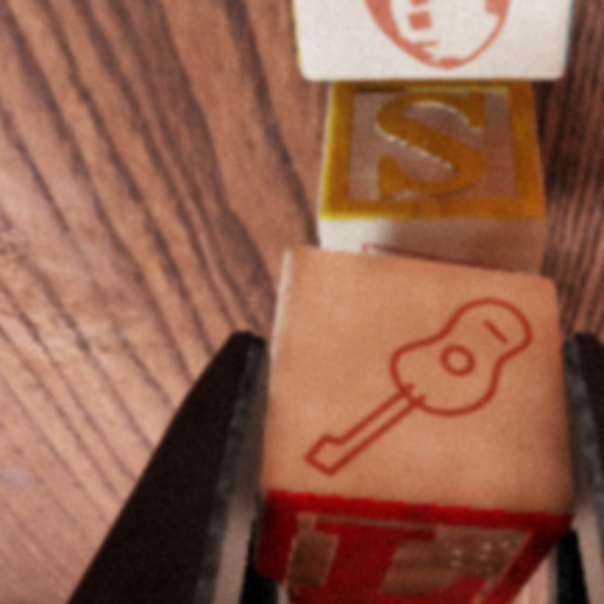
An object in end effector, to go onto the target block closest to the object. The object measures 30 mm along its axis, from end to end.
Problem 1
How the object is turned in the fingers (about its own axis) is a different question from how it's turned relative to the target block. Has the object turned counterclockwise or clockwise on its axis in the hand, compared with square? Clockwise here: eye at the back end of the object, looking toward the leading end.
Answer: Clockwise
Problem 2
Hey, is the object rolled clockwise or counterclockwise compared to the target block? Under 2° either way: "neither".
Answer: Clockwise
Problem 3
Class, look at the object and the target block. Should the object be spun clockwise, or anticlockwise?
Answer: anticlockwise
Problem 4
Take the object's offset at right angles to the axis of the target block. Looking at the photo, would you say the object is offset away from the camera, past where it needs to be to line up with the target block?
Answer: No
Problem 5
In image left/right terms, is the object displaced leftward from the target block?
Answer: Yes
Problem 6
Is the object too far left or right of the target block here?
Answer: left
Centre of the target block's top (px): [432, 292]
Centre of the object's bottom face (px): [399, 336]
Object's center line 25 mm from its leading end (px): [398, 527]
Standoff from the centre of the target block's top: 17.0 mm
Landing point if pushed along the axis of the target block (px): [401, 229]
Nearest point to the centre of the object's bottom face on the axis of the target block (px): [433, 395]
